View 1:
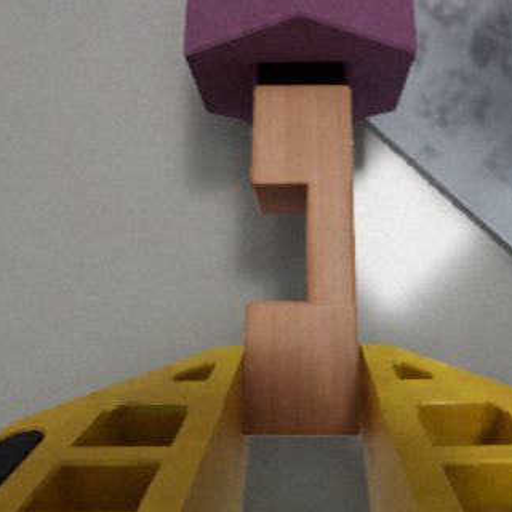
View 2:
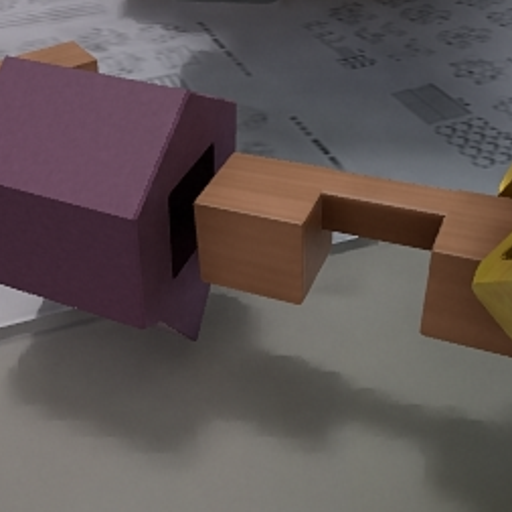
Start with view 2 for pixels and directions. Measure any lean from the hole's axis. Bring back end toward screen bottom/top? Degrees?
Toward screen bottom, 2.3°

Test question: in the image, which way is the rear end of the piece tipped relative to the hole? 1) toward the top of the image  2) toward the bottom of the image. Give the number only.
1

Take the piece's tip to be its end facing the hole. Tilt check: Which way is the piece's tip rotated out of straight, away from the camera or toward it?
The tip is rotated 2.7° away from the camera.

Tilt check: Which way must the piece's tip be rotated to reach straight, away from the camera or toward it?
The tip must be rotated 2.7° toward the camera.

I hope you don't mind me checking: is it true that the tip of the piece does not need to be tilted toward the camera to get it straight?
No
